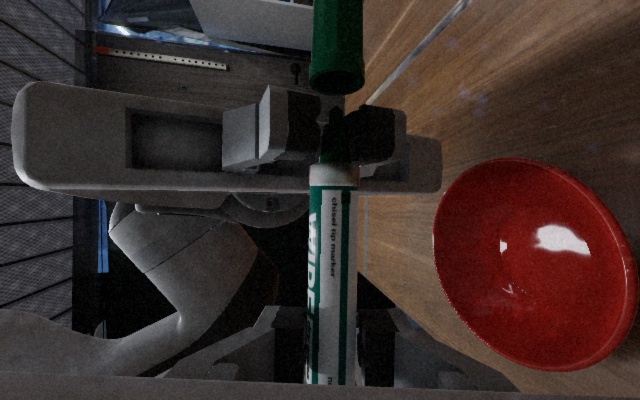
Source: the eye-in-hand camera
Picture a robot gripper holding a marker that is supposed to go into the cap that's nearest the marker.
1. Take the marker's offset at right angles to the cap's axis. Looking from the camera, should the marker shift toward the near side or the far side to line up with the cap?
Near side

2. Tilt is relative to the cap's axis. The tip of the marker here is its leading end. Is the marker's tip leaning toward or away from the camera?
It's leaning toward the camera.

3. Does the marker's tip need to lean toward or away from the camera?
It needs to lean away from the camera.

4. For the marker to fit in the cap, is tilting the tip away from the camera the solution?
Yes
